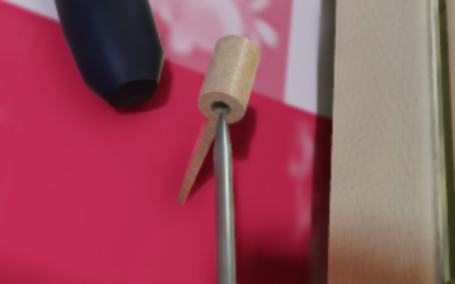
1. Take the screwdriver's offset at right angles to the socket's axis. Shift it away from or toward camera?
Toward

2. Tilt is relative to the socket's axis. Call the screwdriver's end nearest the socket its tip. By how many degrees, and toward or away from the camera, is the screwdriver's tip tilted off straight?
2.9 degrees, away from the camera.

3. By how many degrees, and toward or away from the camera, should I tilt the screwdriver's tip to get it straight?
2.9 degrees, toward the camera.

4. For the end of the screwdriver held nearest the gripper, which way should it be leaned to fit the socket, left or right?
left

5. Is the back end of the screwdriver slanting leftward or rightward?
It slants rightward.
